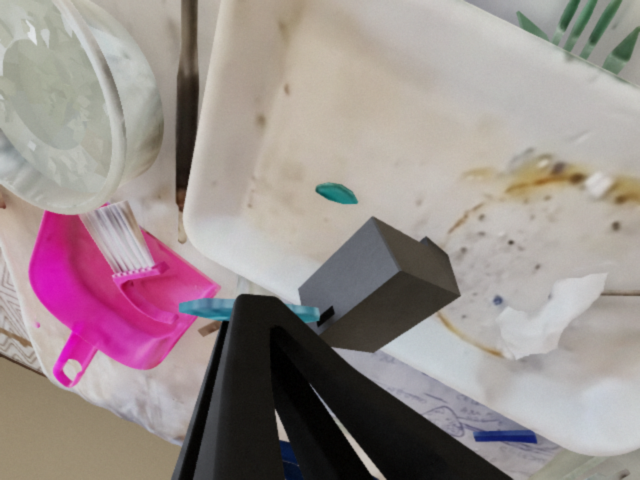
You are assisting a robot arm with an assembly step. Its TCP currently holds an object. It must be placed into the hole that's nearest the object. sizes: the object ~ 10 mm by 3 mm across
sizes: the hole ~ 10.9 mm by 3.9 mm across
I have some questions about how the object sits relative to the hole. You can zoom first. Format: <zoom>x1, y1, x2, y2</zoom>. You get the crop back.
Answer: <zoom>270, 270, 370, 370</zoom>
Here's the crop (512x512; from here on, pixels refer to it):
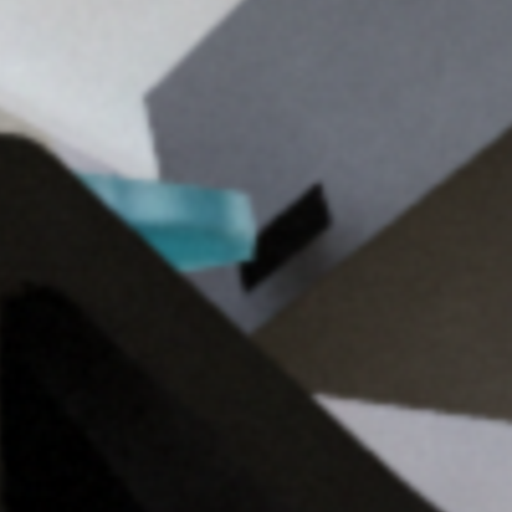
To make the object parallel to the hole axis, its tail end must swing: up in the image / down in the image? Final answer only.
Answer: up
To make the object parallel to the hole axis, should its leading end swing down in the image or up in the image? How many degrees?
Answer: down, 6°
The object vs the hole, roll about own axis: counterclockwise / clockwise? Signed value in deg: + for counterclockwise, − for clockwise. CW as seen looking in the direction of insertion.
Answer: -2
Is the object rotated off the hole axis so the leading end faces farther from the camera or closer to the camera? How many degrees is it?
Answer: farther, 1°
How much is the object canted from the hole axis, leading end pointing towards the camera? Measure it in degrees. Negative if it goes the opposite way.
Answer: -1
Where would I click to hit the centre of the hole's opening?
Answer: (281, 238)
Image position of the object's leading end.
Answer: (252, 237)
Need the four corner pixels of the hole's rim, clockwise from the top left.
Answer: (234, 252), (320, 179), (332, 224), (244, 296)
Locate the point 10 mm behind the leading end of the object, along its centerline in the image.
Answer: (145, 229)
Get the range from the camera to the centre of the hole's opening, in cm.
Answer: 11.6 cm
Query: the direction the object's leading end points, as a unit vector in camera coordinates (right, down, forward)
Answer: [0.77, 0.22, 0.60]
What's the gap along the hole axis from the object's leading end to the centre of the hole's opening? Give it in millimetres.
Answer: 3.0 mm
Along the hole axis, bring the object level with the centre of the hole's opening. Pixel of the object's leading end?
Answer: (282, 243)
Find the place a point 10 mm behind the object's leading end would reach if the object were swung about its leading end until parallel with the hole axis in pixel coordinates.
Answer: (146, 214)
